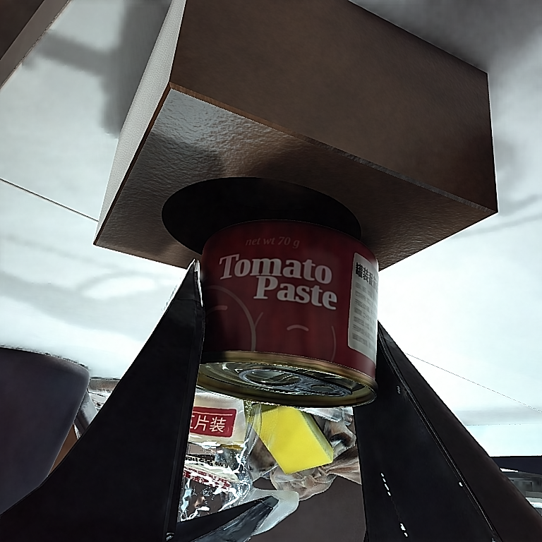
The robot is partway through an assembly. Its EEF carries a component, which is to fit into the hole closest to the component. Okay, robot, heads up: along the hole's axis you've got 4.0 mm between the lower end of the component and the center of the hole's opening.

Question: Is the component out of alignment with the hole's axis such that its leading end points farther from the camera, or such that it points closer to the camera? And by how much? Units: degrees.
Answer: 1 deg farther

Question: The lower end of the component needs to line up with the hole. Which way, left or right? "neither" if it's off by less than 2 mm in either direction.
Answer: Left

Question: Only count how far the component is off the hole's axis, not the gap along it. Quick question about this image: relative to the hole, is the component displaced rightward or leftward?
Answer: It's displaced rightward.

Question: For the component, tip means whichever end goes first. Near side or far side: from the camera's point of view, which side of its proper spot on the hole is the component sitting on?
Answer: Far side

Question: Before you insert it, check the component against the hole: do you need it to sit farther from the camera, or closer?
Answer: Closer
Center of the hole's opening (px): x=261, y=231
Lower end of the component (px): x=290, y=260
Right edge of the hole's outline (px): x=359, y=241
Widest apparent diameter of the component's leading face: 175 px
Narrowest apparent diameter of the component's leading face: 74 px
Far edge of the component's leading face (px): x=284, y=291
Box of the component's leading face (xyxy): [203, 216, 378, 292]
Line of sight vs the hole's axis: 63 deg
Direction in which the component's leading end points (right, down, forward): [0.11, -0.91, 0.40]
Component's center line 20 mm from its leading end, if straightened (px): x=284, y=324
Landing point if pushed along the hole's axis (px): x=291, y=248
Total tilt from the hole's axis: 1 deg
